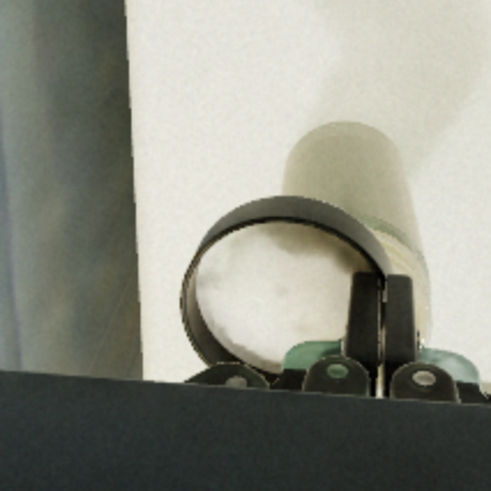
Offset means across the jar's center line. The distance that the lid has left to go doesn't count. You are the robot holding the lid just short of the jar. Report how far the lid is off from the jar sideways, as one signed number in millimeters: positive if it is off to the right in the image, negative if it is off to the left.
-14.7 mm

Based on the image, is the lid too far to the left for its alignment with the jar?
Yes

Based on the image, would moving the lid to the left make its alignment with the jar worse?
Yes

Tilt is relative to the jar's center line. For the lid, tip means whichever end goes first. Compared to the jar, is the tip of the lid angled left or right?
Right.

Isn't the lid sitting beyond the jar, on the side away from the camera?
No

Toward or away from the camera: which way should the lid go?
Away from the camera
